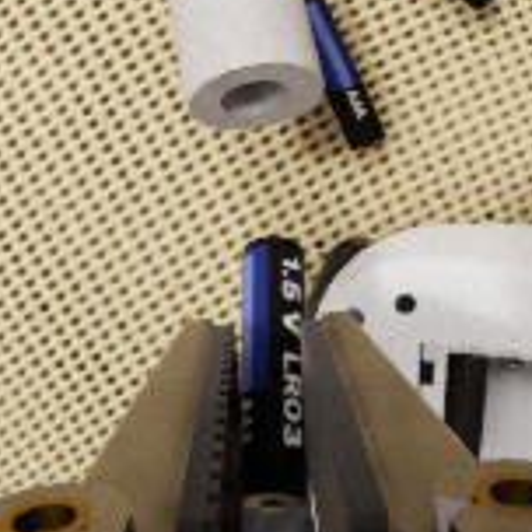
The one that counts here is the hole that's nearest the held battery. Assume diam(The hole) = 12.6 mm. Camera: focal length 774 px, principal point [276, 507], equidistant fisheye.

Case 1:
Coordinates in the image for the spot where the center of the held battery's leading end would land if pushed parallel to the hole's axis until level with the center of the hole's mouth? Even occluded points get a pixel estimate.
[243, 99]

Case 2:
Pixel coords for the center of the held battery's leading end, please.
[273, 250]

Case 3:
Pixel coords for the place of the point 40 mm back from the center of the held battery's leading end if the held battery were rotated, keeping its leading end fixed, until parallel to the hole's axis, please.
[318, 485]

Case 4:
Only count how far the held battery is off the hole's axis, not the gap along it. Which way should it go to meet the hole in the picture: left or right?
Right

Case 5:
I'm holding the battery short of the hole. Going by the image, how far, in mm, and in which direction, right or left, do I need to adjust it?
2.3 mm, right

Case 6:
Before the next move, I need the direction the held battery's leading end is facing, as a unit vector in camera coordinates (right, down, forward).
[0.00, -0.97, 0.23]

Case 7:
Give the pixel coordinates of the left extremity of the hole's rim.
[220, 105]

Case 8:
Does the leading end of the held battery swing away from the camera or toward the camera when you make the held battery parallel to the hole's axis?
toward

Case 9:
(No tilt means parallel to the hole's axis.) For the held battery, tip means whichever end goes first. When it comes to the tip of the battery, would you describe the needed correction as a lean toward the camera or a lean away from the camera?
Toward

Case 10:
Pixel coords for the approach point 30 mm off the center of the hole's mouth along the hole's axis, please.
[287, 251]

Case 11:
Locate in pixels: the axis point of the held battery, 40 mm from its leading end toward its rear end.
[273, 481]

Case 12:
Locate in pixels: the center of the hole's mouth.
[256, 98]

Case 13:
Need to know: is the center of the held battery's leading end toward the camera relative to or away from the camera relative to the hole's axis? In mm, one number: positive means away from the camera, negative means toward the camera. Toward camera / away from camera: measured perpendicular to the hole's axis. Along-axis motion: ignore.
-0.6

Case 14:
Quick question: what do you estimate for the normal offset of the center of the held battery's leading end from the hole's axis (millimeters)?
2.3 mm
